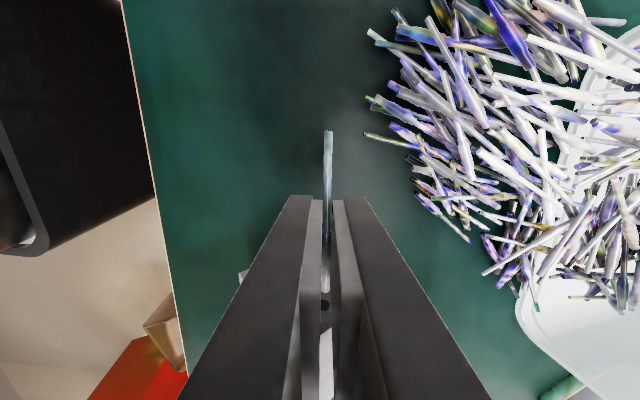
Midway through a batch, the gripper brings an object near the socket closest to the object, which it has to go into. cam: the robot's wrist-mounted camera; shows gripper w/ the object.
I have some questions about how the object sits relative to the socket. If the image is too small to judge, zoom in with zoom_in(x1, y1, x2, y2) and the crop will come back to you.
zoom_in(250, 200, 450, 400)
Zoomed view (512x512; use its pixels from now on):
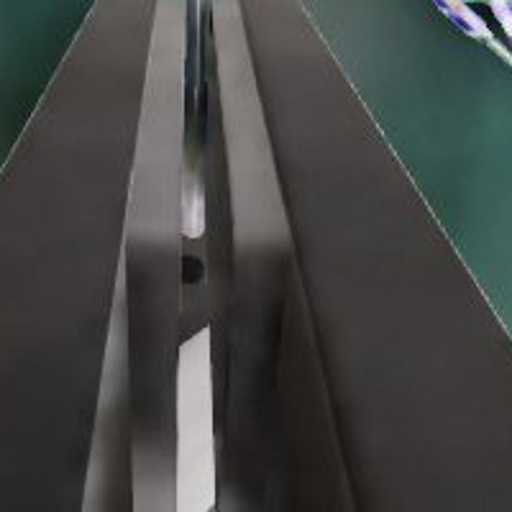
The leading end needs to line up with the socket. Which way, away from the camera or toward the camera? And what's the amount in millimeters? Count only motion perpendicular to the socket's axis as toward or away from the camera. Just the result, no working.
away, 8.5 mm
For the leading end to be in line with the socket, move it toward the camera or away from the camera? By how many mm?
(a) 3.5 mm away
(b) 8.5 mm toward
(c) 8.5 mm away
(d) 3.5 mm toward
c
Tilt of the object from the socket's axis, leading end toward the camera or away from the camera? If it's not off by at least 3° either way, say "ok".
toward
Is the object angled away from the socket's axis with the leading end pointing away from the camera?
no
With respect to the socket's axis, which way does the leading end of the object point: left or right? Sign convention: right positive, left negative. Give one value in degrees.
1
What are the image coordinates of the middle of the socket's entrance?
(188, 269)
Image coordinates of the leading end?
(192, 230)
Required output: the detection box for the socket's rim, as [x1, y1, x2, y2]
[171, 255, 205, 283]
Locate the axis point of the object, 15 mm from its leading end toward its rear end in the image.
(194, 130)
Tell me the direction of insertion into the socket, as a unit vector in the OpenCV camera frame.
[-0.03, 0.93, 0.38]
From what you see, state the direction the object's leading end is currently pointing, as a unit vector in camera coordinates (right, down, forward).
[-0.01, 0.95, 0.31]
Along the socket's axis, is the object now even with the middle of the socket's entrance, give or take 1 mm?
no
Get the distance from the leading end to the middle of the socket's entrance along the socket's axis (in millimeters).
16.4 mm
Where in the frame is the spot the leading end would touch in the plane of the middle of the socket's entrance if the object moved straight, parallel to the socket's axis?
(188, 318)
